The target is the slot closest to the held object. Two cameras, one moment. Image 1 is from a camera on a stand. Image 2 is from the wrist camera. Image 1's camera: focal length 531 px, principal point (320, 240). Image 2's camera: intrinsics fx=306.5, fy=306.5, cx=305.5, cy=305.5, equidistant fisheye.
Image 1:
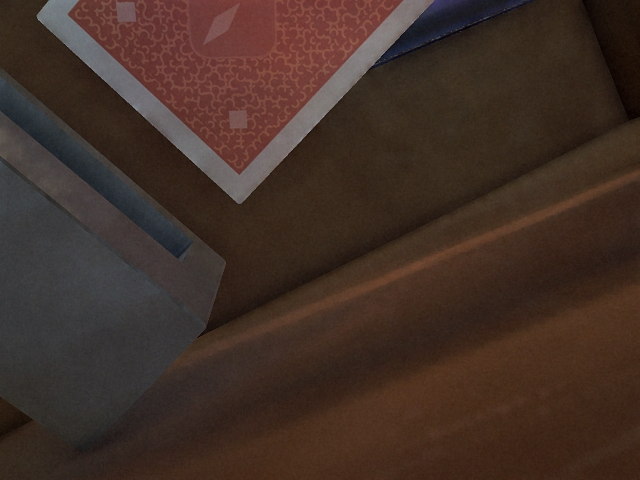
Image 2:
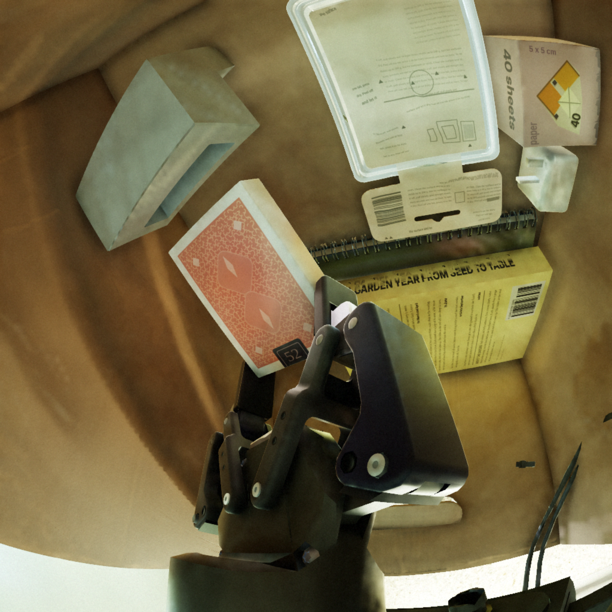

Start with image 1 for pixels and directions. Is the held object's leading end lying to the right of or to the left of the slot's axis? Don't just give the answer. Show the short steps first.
Leading end at (151, 115), slot at (86, 165)
Gap along the axis ≈ 20.1 mm
Pushed straight in, it lands at (103, 170)
Its miss has a component of 16.2 px to the right
Scale that way ≈ 4.1 px/mm
Offset = 16.2 / 4.1 = 4.0 mm
Answer: right

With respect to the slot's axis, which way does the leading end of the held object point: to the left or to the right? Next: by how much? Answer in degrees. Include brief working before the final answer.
Leading end at (151, 115)
30 mm back along its center line: (227, 29)
If it were straight, that would be at (227, 29)
The difference has a component of 0.2 px to the left
At about 4.18 px/mm, that's 0.2 / 4.18 = 0.0 mm
Its rear end leans asin(0.0 / 30) = 0° that way
Answer: 0°

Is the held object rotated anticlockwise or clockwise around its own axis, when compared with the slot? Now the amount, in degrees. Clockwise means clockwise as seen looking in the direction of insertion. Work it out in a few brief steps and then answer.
Across its leading end, its midline runs from (52, 23) to (243, 200)
Matched to the slot, that would run from (49, 22) to (243, 199)
So it's rolled about 3° clockwise
Answer: 3° clockwise

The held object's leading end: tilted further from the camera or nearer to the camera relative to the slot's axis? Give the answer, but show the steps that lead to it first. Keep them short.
If it were straight, the held object would be seen about 81° from end-on
It's seen about 79° from end-on
Its rear end leans 81 - 79 = 2° nearer to the camera, so its leading end points further from the camera
Answer: further

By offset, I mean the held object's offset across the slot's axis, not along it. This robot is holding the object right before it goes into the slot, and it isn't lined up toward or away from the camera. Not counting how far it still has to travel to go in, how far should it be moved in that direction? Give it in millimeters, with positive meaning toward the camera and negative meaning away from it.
+5.7 mm

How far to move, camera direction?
5.7 mm toward the camera.

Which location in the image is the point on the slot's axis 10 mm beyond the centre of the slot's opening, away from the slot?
(111, 136)

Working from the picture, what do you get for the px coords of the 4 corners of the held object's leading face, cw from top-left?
(33, 16), (68, 28), (247, 195), (238, 206)

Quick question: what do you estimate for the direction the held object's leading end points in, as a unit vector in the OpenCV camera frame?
[-0.70, 0.70, 0.15]

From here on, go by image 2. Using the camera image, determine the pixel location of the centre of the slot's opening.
(184, 186)

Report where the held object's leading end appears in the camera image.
(208, 216)

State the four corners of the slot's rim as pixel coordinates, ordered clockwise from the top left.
(209, 144), (235, 142), (168, 218), (143, 227)

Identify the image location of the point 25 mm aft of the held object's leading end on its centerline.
(234, 253)

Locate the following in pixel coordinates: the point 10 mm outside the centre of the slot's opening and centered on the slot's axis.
(194, 201)

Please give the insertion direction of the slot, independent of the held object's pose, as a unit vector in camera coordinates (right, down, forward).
[-0.57, -0.79, -0.21]

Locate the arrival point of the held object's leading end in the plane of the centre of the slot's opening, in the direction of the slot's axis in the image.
(189, 188)

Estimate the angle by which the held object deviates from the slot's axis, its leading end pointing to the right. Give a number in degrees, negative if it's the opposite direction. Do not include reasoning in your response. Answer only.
1

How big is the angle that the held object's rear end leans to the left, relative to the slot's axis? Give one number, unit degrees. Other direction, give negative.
1
